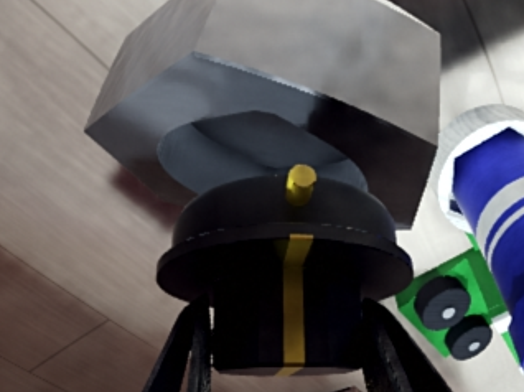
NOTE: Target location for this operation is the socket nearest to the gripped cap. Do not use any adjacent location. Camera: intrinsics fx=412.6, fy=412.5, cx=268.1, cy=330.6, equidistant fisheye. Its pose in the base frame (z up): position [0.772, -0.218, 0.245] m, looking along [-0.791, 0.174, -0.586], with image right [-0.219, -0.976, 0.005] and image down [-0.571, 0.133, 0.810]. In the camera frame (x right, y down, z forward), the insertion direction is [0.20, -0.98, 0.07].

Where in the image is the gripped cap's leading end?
(284, 227)
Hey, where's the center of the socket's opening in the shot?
(260, 177)
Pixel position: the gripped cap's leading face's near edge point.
(298, 172)
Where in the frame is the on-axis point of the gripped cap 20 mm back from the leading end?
(285, 287)
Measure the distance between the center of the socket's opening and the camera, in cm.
15.7 cm
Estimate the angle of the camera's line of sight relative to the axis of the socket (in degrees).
65.5
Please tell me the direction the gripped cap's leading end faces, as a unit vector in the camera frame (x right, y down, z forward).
[0.00, -0.99, 0.16]
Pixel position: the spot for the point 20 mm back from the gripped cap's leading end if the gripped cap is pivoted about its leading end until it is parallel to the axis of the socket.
(271, 287)
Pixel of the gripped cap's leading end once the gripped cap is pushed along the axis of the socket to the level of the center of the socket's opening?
(297, 164)
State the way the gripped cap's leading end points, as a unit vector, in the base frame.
[0.43, -0.10, -0.90]
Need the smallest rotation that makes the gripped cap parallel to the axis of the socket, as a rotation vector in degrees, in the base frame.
[-11, -3, -5]
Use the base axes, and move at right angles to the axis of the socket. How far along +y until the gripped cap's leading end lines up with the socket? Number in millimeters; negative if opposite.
15
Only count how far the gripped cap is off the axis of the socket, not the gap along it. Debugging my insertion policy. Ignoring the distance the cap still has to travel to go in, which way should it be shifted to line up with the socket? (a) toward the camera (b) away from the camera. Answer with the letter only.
b
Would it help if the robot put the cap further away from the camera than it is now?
Yes
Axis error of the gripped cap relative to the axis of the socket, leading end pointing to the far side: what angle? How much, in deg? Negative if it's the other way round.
6.5
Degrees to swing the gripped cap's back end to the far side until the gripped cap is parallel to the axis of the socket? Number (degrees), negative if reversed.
6.5
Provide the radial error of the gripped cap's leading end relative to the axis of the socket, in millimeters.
21
